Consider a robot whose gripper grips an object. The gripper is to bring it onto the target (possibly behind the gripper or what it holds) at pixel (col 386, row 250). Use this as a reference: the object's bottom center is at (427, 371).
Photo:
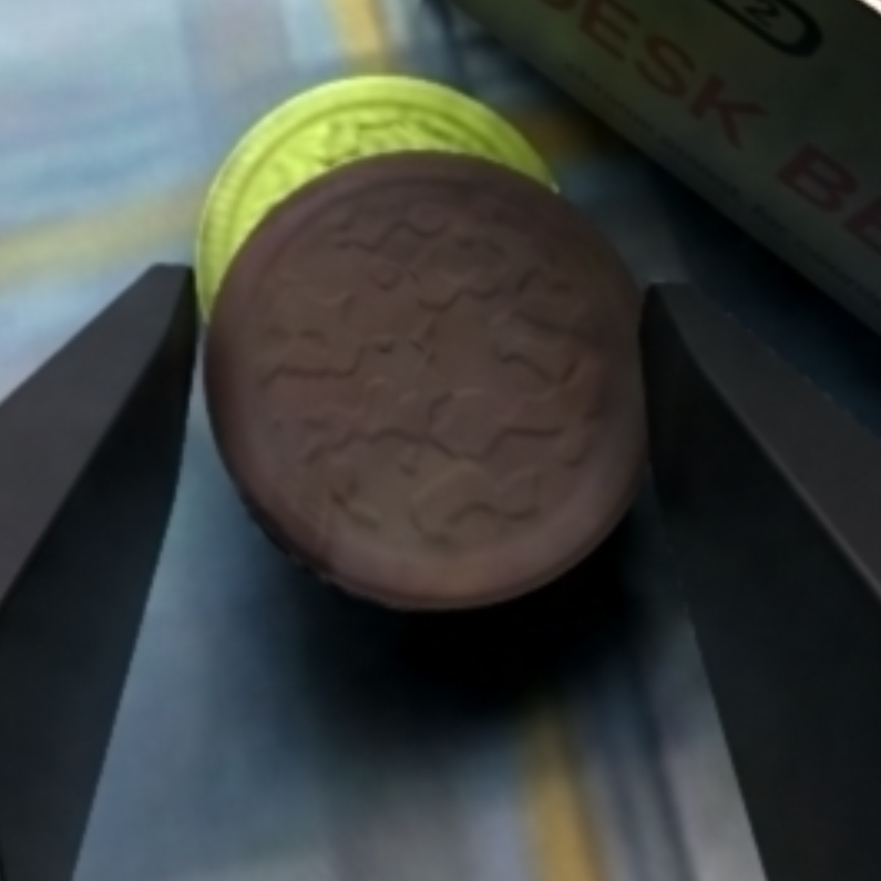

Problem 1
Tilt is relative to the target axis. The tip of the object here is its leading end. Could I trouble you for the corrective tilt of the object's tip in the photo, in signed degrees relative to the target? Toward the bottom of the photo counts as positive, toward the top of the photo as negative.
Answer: -7°
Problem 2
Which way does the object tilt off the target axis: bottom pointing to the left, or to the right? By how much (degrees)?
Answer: 2° left
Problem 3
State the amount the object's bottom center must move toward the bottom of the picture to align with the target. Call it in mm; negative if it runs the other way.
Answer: -15.2
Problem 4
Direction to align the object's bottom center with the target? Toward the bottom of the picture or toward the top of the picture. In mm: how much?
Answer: 15.2 mm up
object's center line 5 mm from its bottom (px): (430, 358)
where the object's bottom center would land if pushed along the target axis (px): (424, 385)
